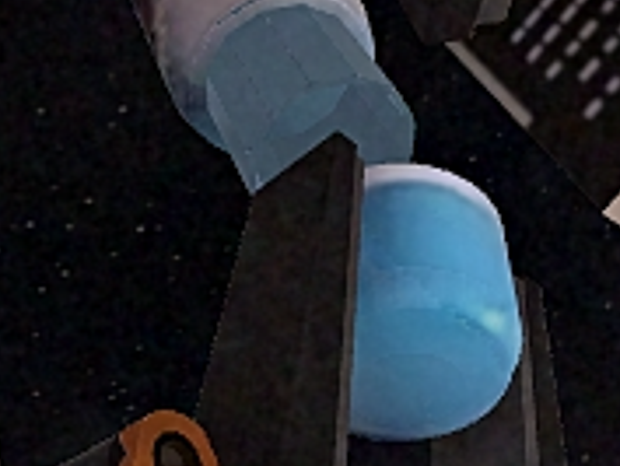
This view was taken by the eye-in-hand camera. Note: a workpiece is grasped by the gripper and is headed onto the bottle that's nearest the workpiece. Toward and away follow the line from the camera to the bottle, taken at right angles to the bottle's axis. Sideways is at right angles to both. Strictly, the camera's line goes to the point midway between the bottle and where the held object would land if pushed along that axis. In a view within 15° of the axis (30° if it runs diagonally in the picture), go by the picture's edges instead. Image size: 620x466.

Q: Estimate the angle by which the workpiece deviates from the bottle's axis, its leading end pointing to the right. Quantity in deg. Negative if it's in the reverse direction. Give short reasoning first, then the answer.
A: Leading end at (395, 249)
30 mm back along its center line: (405, 378)
If it were straight, that would be at (471, 365)
The difference has a component of 62.1 px to the left
At about 6.4 px/mm, that's 62.1 / 6.4 = 9.7 mm
Its tail end leans asin(9.7 / 30) = 19° that way, so its leading end points to the right
Answer: +19
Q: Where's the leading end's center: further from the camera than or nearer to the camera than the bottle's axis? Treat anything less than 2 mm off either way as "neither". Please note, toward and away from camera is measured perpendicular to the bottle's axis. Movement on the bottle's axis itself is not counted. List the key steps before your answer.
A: Leading end at (395, 249), bottle at (333, 155)
Gap along the axis ≈ 15.3 mm
Pushed straight on, it lands at (363, 198)
Its miss has a component of 52.3 px further from the camera
Scale that way ≈ 4.0 px/mm
Offset = 52.3 / 4.0 = 13.1 mm
Answer: Further
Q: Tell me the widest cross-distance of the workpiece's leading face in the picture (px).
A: 216
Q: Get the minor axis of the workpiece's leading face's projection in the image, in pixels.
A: 157
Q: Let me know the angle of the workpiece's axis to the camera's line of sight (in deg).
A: 43
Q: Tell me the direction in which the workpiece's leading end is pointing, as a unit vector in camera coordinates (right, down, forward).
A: [-0.02, -0.55, 0.83]
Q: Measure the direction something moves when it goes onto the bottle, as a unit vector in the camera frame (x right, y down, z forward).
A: [-0.37, -0.50, 0.79]
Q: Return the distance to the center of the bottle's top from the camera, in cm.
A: 18.0 cm
